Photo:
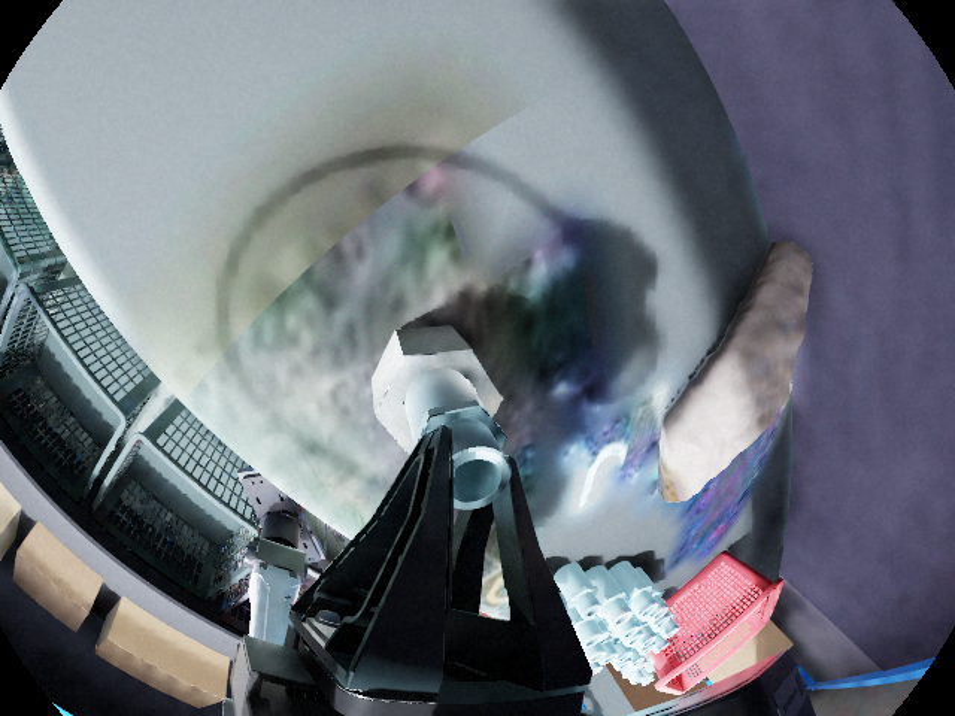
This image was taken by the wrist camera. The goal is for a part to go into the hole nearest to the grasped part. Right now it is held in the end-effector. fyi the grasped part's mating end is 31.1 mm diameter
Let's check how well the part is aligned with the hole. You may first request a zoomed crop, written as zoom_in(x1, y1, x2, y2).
zoom_in(330, 280, 540, 490)
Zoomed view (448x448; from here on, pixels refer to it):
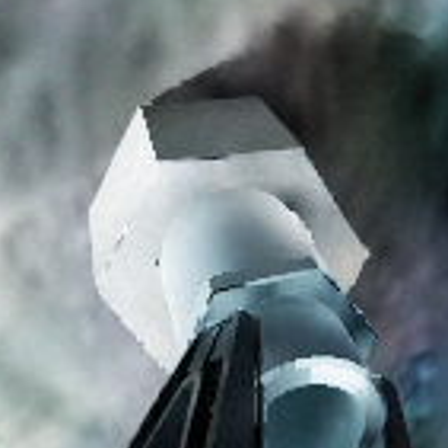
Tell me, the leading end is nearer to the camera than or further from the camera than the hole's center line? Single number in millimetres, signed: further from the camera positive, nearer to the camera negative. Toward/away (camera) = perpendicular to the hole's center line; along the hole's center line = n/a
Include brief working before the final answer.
Leading end at [232, 256], hole at [236, 273]
Gap along the axis ≈ 1.1 mm
Pushed straight in, it lands at [231, 253]
Its miss has a component of 19.5 px nearer to the camera
Scale that way ≈ 4.12 px/mm
Offset = 19.5 / 4.12 = 4.7 mm
Answer: -4.7
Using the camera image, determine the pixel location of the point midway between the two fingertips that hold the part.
[295, 364]
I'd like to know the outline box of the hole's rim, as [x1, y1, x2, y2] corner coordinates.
[154, 195, 316, 344]
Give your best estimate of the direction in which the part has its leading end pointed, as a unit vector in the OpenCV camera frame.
[-0.27, -0.33, 0.90]
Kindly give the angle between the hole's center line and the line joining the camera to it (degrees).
29 degrees
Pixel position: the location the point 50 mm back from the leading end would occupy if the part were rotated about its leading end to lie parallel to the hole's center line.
[294, 388]
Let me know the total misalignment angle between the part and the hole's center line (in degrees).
1 degree
